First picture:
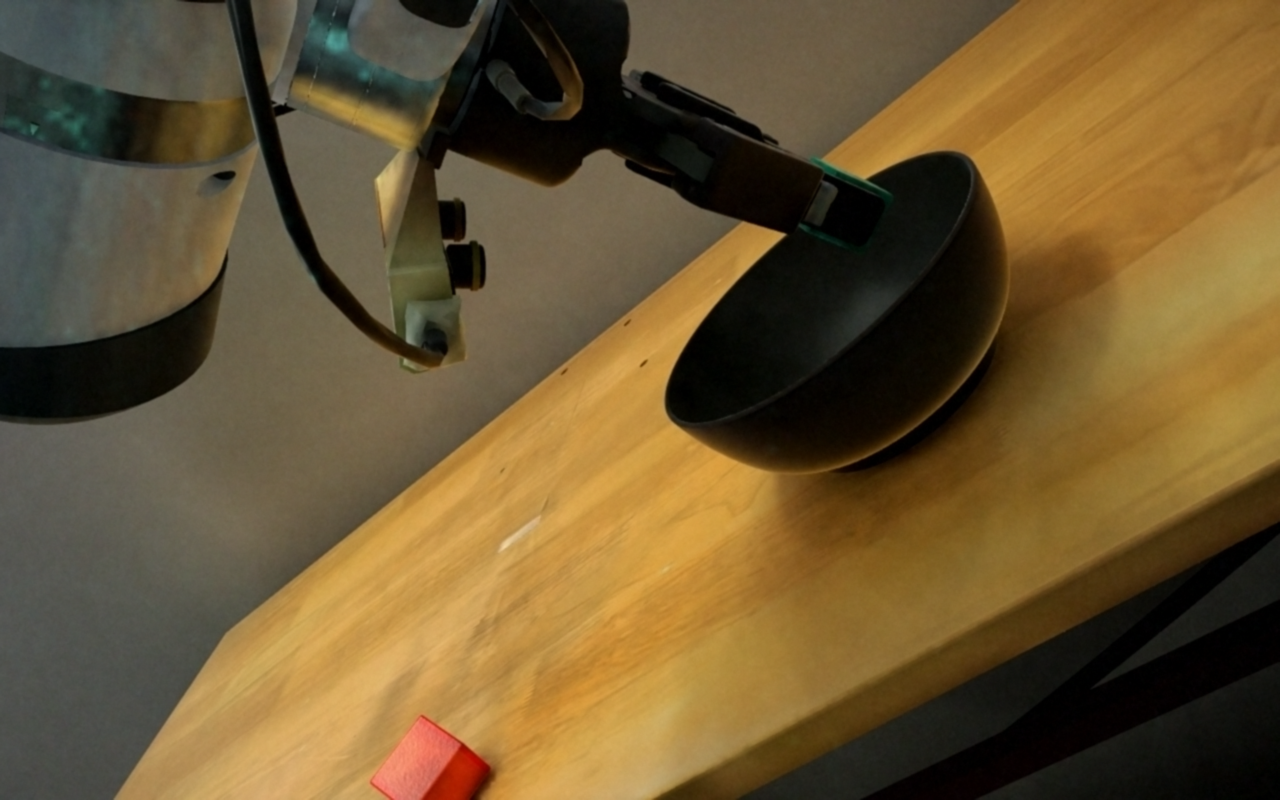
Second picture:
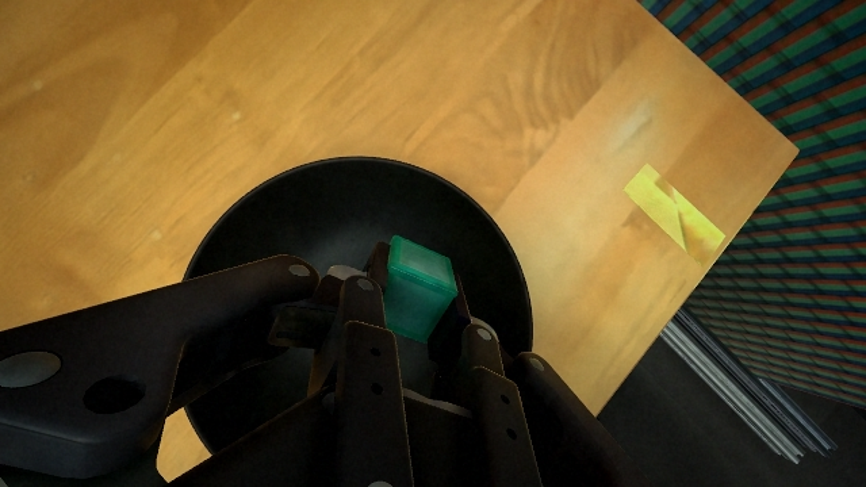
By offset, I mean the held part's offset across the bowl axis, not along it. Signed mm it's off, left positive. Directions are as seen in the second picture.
-23.8 mm
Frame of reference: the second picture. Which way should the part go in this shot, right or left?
It should go left.
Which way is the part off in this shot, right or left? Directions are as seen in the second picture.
It's off to the right.
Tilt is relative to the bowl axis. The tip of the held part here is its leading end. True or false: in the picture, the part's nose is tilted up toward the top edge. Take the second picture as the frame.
True
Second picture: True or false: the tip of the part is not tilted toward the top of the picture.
False
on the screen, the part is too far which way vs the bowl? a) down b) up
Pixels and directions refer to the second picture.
b
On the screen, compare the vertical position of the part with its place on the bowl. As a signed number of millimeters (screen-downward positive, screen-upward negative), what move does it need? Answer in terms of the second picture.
+29.1 mm
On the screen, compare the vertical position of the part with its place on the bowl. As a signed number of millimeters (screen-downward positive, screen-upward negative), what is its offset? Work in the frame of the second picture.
-29.1 mm
